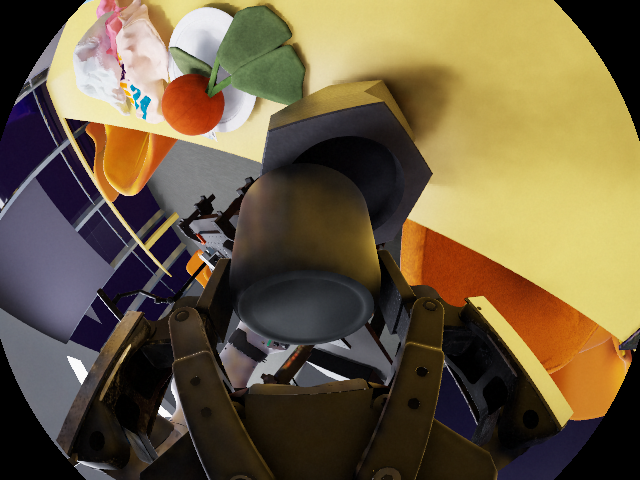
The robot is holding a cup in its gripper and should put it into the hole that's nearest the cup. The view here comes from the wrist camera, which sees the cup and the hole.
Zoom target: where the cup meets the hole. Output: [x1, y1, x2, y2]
[100, 90, 480, 470]
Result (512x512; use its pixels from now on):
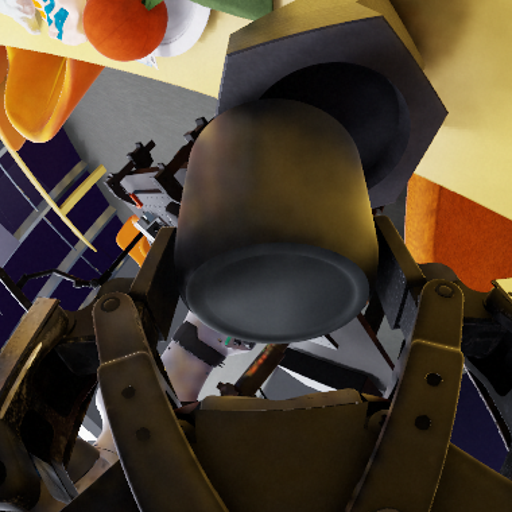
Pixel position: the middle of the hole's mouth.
[331, 142]
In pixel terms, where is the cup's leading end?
[275, 179]
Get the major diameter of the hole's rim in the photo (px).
170 px
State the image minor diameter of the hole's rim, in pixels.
138 px
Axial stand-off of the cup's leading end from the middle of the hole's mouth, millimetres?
8.2 mm
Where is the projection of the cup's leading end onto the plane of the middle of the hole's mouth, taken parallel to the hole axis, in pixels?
[273, 168]
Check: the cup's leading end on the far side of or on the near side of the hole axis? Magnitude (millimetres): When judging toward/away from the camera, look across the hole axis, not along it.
far side, 5.7 mm
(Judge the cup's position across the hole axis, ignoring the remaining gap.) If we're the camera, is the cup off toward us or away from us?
away from us
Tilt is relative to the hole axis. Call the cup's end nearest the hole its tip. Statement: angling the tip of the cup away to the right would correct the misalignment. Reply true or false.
false
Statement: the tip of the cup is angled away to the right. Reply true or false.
true
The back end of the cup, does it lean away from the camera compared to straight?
No
